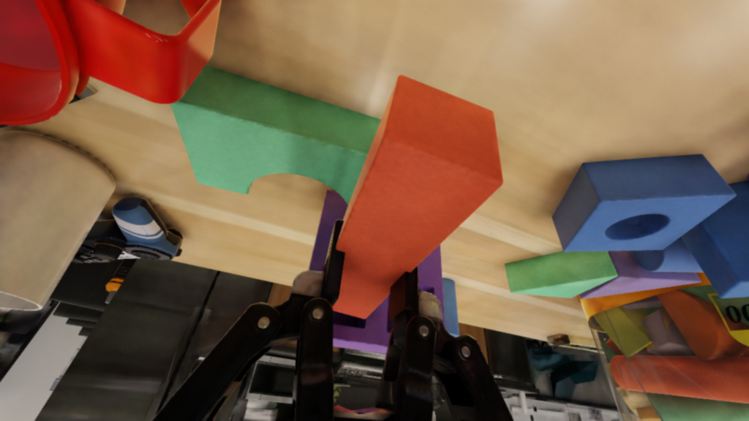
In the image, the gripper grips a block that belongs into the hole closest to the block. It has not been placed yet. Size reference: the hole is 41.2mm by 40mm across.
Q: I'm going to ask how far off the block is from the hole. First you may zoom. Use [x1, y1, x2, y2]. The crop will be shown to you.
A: [220, 140, 450, 370]
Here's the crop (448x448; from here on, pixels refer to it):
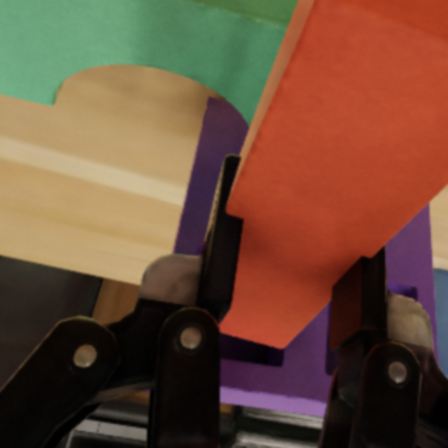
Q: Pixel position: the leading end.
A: (246, 286)
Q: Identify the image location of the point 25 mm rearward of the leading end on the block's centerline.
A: (262, 261)
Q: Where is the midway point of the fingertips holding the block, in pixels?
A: (299, 183)
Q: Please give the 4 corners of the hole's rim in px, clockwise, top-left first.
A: (197, 244), (293, 262), (283, 368), (176, 351)
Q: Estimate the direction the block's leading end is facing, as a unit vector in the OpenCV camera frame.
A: [-0.29, 0.55, 0.79]
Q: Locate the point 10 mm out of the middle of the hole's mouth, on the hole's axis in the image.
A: (244, 296)
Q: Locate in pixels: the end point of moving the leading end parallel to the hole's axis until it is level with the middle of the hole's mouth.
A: (240, 295)
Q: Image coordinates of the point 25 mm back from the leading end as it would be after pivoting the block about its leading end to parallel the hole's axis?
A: (263, 263)
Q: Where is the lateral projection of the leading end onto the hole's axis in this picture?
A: (245, 294)
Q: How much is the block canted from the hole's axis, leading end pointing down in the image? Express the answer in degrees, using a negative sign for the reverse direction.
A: 1.2
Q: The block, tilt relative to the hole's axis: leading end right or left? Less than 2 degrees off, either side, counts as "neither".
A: neither
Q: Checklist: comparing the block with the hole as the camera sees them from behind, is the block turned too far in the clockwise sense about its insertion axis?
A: Yes
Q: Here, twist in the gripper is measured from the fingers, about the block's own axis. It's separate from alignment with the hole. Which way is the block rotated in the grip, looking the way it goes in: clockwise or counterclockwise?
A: clockwise
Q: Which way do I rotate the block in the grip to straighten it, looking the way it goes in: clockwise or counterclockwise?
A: counterclockwise
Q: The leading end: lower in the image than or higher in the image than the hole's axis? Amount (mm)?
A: 3.1 mm higher
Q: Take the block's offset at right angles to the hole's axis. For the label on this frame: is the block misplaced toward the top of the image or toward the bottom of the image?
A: Top
